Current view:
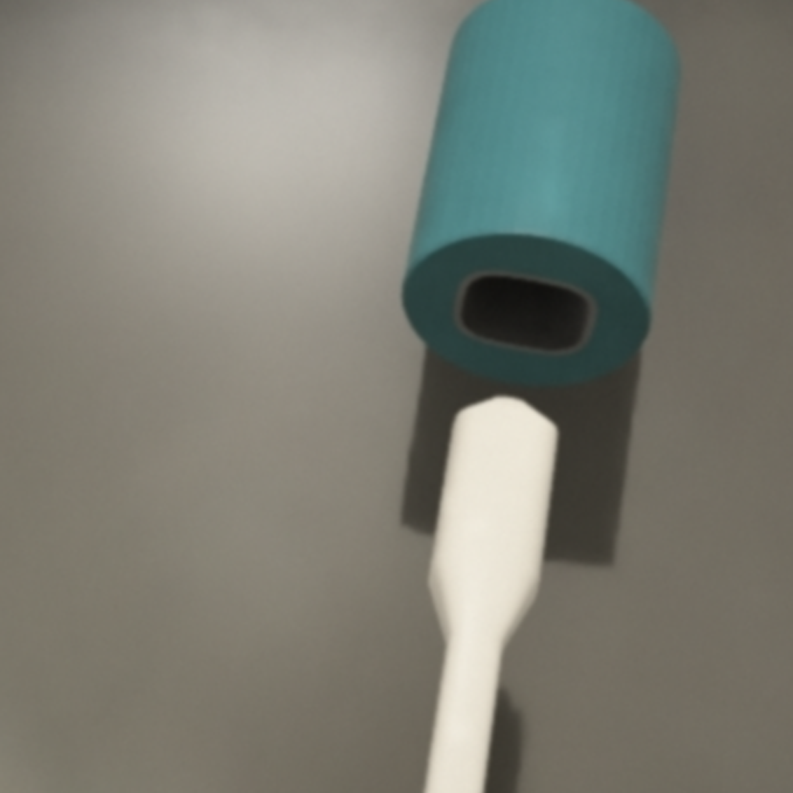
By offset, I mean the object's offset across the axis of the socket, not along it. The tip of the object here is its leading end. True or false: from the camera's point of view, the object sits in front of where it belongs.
True

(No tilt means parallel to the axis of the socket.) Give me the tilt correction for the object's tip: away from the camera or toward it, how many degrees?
Toward the camera, 3°

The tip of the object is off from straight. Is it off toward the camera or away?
away
